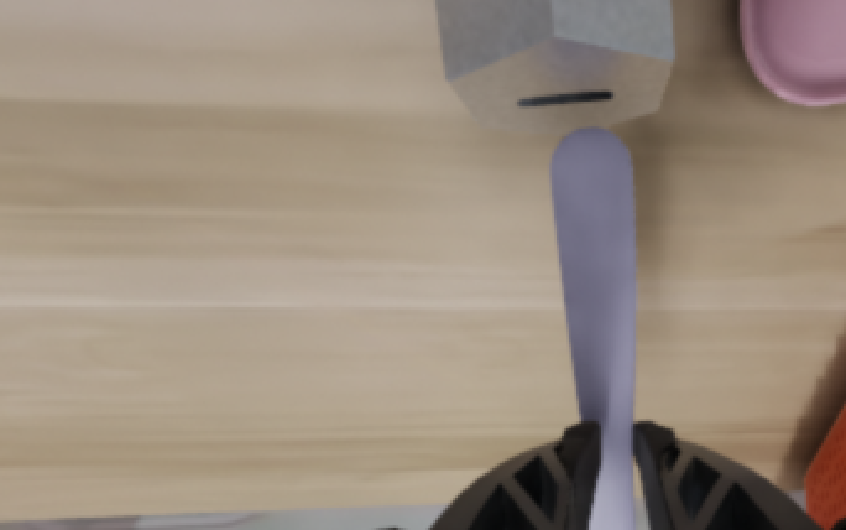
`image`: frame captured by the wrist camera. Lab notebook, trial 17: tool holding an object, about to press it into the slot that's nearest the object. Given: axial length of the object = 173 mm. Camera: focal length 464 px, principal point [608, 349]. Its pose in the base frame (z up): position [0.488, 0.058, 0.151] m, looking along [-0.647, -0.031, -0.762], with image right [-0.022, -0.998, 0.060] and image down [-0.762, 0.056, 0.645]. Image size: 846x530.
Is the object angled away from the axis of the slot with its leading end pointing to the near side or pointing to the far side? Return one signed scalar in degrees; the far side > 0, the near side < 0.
-1
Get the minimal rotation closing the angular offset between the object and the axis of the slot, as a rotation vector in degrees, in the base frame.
[2, 1, 3]
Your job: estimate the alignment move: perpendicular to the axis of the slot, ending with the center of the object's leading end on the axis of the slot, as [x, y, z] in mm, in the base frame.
[0.8, 5.2, 1.6]
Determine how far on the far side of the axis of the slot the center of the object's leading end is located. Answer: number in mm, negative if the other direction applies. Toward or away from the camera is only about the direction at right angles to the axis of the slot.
1.8
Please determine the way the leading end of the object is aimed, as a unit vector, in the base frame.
[0.84, -0.02, -0.54]
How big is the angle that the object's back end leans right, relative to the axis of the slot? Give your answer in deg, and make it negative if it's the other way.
-3
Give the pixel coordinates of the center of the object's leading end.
[590, 128]
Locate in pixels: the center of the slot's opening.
[565, 98]
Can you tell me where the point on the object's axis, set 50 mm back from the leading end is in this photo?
[598, 340]
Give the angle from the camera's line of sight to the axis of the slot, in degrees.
69°
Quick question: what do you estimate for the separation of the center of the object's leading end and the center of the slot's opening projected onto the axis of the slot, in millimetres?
6.2 mm
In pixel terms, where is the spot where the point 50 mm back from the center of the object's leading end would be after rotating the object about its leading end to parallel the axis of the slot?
[611, 339]
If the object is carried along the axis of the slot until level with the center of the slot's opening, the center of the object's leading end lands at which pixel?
[588, 100]
